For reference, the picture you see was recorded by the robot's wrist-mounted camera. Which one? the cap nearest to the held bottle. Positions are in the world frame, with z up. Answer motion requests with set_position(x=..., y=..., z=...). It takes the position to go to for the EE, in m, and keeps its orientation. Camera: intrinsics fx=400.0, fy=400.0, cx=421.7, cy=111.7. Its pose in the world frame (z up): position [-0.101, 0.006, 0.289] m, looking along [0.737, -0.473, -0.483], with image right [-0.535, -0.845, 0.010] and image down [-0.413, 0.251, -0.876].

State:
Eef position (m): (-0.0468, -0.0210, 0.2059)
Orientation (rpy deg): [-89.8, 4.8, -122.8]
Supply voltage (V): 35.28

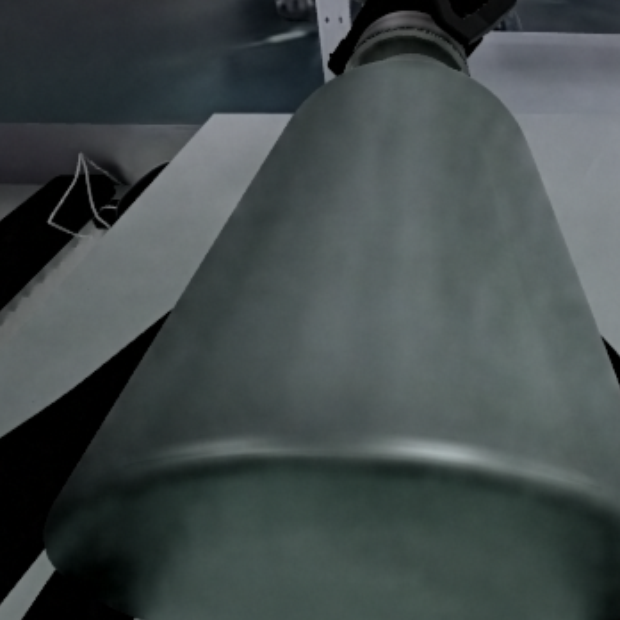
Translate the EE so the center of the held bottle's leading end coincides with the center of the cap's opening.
set_position(x=-0.0417, y=-0.0217, z=0.2088)
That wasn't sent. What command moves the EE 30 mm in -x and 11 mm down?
set_position(x=-0.0768, y=-0.0210, z=0.1949)
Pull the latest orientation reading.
[-89.8, 4.8, -122.8]
